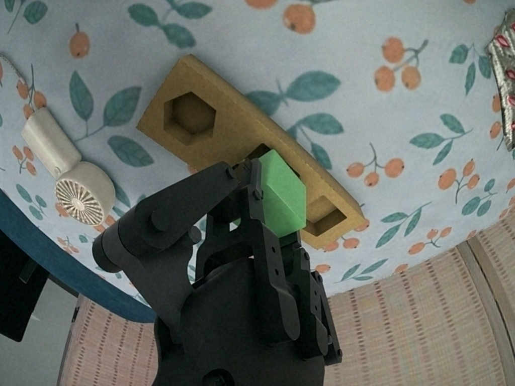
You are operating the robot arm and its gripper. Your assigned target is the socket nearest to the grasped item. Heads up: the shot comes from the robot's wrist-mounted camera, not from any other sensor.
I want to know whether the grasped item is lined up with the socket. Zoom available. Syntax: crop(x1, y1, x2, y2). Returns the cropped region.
crop(180, 70, 360, 250)
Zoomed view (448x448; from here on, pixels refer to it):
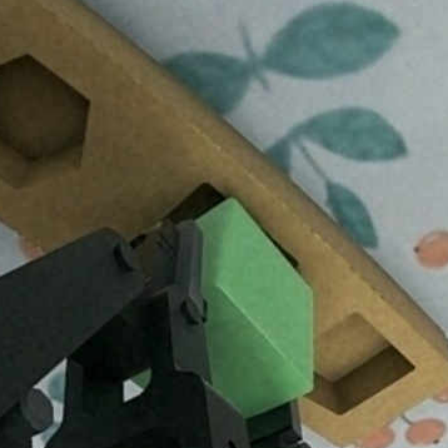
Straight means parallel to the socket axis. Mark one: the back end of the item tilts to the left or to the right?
left
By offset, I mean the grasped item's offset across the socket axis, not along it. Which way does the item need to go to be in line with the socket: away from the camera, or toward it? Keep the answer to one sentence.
It needs to go toward the camera.
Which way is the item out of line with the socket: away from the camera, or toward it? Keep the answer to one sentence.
It is out of line away from the camera.
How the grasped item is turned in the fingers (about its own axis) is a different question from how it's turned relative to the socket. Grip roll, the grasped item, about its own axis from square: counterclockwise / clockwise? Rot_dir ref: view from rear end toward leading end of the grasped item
counterclockwise
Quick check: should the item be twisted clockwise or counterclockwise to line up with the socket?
counterclockwise
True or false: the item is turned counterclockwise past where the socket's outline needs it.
False
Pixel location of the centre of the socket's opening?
[206, 264]
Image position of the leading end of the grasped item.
[222, 276]
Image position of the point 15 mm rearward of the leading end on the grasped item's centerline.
[215, 310]
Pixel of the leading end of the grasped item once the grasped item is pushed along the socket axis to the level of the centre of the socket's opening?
[221, 266]
